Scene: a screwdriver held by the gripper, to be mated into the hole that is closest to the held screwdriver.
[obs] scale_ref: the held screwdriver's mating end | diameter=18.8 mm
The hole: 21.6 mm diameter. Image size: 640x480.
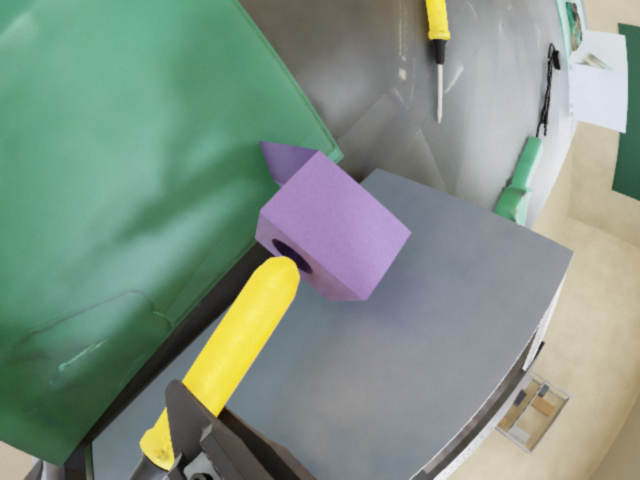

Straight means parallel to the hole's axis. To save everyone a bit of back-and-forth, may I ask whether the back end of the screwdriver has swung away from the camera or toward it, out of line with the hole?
Toward
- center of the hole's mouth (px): (292, 256)
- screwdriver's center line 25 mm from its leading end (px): (255, 311)
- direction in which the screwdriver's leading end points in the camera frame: [0.49, -0.74, 0.46]
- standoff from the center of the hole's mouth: 2.3 mm
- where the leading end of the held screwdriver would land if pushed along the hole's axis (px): (292, 257)
